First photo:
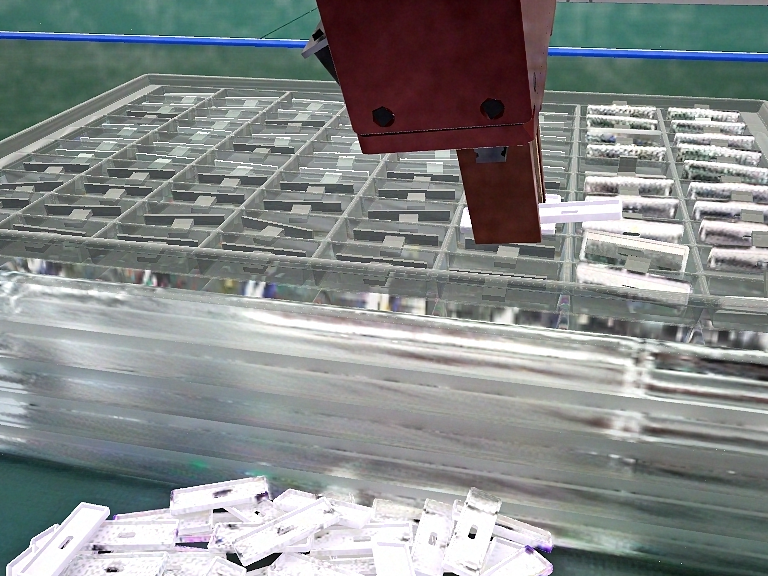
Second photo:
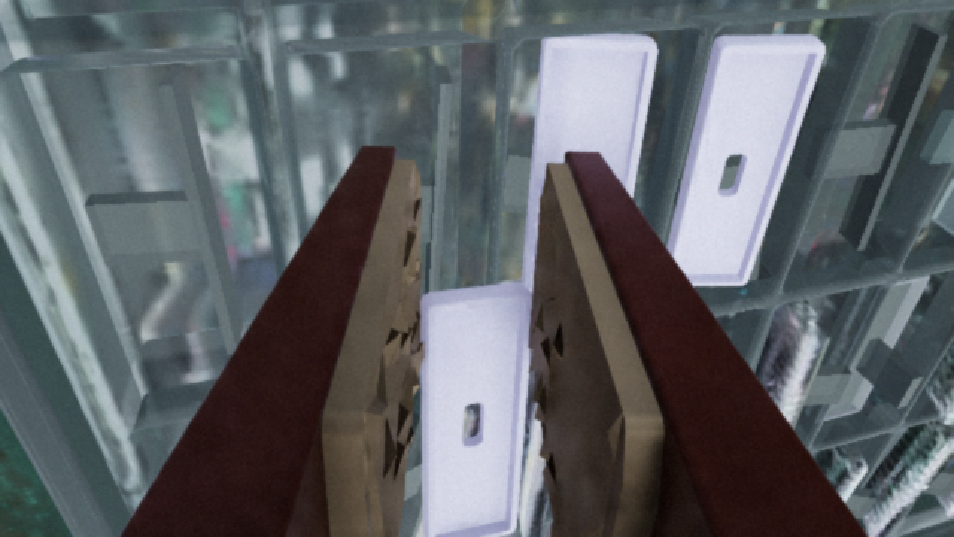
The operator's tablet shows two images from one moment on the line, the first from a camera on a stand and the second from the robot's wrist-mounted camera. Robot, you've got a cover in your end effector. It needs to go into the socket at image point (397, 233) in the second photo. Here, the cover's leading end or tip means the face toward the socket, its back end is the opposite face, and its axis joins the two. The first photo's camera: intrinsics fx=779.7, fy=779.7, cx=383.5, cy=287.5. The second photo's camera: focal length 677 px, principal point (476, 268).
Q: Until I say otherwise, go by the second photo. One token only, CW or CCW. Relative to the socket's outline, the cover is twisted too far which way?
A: CW

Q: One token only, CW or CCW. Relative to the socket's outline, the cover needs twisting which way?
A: CCW

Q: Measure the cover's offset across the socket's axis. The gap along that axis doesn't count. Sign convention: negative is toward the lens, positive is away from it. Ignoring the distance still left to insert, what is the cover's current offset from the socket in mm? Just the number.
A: 21.8

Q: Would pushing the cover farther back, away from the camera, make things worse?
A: Yes

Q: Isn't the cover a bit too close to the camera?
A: No

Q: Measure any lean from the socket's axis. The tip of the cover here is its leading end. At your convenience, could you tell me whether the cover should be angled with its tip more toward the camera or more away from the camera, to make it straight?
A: Toward

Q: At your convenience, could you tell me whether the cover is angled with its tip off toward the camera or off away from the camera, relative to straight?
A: Away

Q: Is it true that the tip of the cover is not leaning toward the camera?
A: Yes
